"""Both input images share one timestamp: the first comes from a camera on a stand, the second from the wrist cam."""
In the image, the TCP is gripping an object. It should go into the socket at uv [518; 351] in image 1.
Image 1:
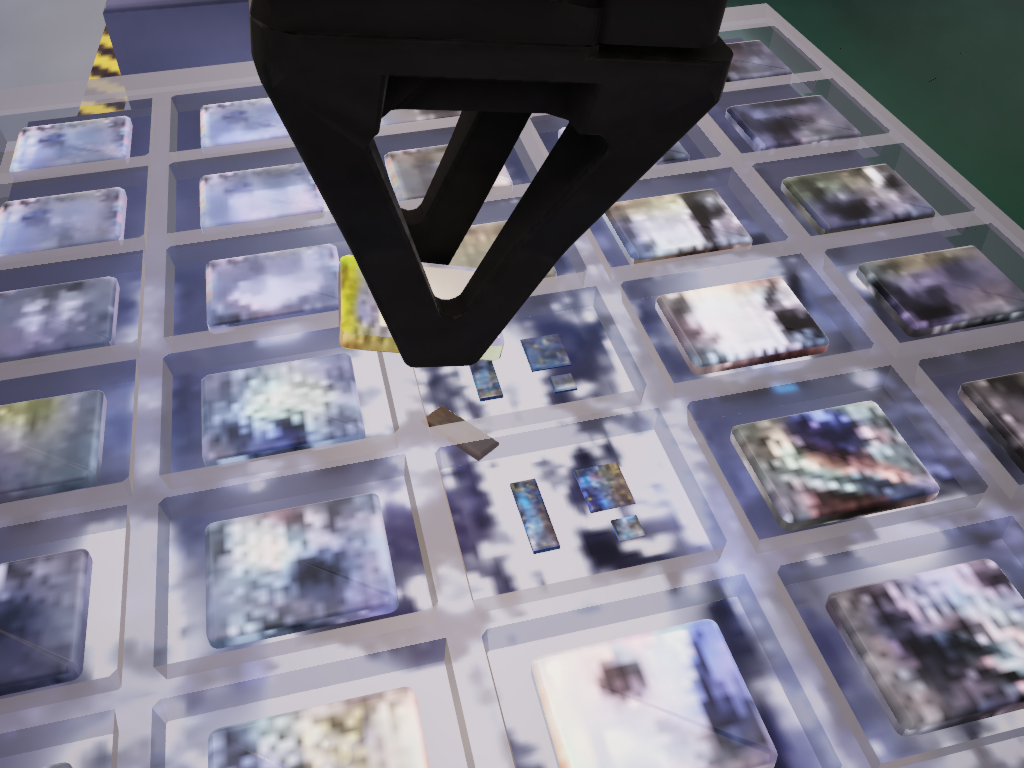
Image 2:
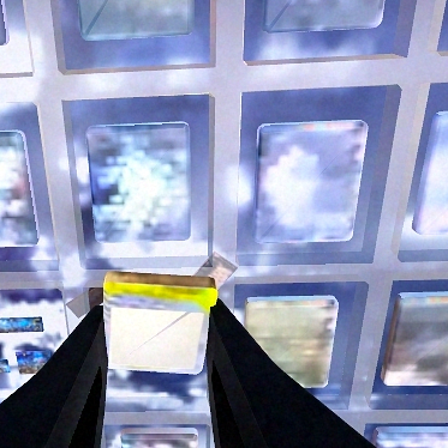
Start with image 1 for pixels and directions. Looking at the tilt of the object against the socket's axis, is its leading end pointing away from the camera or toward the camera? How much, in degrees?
Toward, 1°

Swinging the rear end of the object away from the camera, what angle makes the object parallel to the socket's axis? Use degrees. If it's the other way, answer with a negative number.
-1

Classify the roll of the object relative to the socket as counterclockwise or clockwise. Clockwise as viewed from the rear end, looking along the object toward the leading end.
Clockwise

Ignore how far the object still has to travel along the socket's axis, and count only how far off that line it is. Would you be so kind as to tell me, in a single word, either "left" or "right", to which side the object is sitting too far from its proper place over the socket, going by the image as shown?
left

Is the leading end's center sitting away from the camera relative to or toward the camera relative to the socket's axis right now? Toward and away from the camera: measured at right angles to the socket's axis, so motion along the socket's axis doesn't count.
Toward

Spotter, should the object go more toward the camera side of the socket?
No

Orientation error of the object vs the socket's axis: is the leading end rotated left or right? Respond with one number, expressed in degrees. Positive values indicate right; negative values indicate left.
-13

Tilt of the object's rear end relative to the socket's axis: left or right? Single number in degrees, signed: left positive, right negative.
-13
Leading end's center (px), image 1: [417, 316]
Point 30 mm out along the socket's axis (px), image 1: [517, 234]
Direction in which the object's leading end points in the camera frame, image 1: [-0.22, 0.75, 0.63]
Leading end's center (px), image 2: [156, 317]
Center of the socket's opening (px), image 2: [150, 352]
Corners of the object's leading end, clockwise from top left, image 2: [105, 268], [217, 274], [200, 359], [105, 353]
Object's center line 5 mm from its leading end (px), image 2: [156, 333]
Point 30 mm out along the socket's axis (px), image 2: [148, 439]
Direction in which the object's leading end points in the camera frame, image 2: [0.04, -0.57, 0.82]
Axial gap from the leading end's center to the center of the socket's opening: 12 mm
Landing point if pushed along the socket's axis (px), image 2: [156, 292]
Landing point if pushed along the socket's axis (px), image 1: [421, 359]

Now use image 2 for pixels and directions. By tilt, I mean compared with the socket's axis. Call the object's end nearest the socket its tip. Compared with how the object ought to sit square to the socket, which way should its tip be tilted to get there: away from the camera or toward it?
Away from the camera

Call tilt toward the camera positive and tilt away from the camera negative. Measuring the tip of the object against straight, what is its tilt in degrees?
+13°
